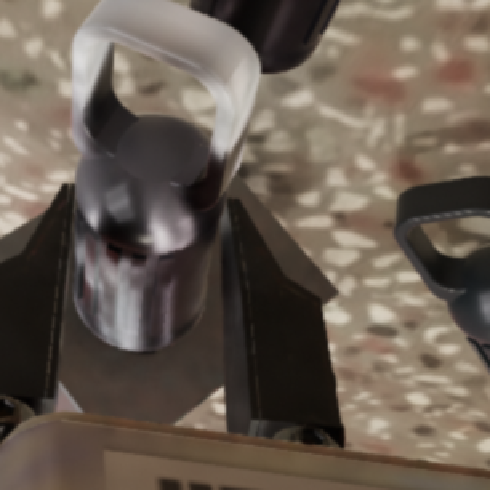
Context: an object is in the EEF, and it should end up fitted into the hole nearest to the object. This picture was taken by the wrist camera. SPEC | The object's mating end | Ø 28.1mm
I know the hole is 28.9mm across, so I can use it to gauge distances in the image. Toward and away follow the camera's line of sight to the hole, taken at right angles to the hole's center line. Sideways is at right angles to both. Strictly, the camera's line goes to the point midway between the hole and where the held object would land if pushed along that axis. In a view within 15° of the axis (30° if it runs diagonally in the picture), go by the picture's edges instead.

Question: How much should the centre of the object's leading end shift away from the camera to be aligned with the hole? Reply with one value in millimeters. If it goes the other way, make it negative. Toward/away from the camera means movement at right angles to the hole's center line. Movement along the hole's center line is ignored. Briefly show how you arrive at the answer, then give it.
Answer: Leading end at (138, 293), hole at (134, 292)
Gap along the axis ≈ 13.6 mm
Pushed straight in, it lands at (116, 318)
Its miss has a component of 31.8 px toward the camera
Scale that way ≈ 3.83 px/mm
Offset = 31.8 / 3.83 = 8.3 mm
Answer: 8.3

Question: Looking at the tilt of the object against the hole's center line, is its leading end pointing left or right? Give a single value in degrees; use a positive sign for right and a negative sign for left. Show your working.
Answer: Leading end at (138, 293)
50 mm back along its center line: (156, 151)
If it were straight, that would be at (243, 174)
The difference has a component of 80.2 px left
At about 5.85 px/mm, that's 80.2 / 5.85 = 13.7 mm
Its rear end leans asin(13.7 / 50) = 16° that way, so its leading end points right
Answer: 16

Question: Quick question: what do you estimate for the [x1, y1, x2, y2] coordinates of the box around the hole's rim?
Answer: [74, 234, 193, 353]

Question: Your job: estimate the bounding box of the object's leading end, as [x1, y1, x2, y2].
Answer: [73, 237, 204, 353]

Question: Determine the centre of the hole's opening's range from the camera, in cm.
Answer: 24.9 cm

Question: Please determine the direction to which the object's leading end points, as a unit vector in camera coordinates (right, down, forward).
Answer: [0.03, 0.58, 0.82]

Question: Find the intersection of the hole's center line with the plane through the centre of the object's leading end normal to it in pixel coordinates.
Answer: (157, 266)
